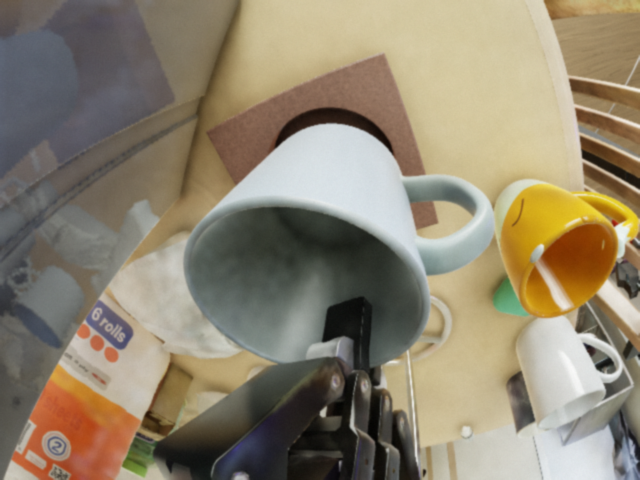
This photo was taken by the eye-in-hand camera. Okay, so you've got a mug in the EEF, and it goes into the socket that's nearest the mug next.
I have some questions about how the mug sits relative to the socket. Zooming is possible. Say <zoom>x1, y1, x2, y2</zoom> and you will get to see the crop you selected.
<zoom>160, 20, 520, 380</zoom>
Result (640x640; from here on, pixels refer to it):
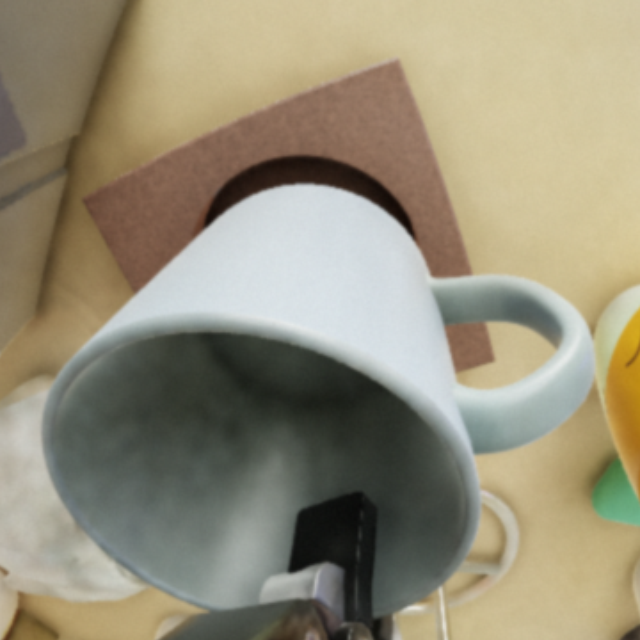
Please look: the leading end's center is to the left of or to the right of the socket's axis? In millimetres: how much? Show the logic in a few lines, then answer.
Leading end at (310, 301), socket at (304, 272)
Gap along the axis ≈ 24.7 mm
Pushed straight in, it lands at (314, 273)
Its miss has a component of 10.8 px to the right
Scale that way ≈ 2.77 px/mm
Offset = 10.8 / 2.77 = 3.9 mm
Answer: 3.9 mm right
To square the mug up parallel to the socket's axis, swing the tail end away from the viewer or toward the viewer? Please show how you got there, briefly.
Leading end at (310, 301)
50 mm back along its center line: (281, 397)
If it were straight, that would be at (297, 386)
The difference has a component of 14.3 px away from the viewer
At about 3.41 px/mm, that's 14.3 / 3.41 = 4.2 mm
Its tail end leans asin(4.2 / 50) = 5° that way, so its leading end points toward the viewer
Answer: Toward
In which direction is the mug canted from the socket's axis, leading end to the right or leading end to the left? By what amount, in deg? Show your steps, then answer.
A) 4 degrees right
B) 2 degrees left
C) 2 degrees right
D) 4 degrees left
Leading end at (310, 301)
50 mm back along its center line: (281, 397)
If it were straight, that would be at (297, 386)
The difference has a component of 13.6 px to the left
At about 4.13 px/mm, that's 13.6 / 4.13 = 3.3 mm
Its tail end leans asin(3.3 / 50) = 4° that way, so its leading end points to the right
Answer: A
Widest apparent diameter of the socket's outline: 234 px
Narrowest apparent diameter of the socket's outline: 215 px
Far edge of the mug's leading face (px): (294, 394)
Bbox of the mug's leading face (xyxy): [194, 184, 432, 397]
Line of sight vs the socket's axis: 21 degrees
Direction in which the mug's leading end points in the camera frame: [0.18, -0.61, 0.77]
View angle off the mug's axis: 29 degrees
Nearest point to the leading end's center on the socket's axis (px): (298, 300)
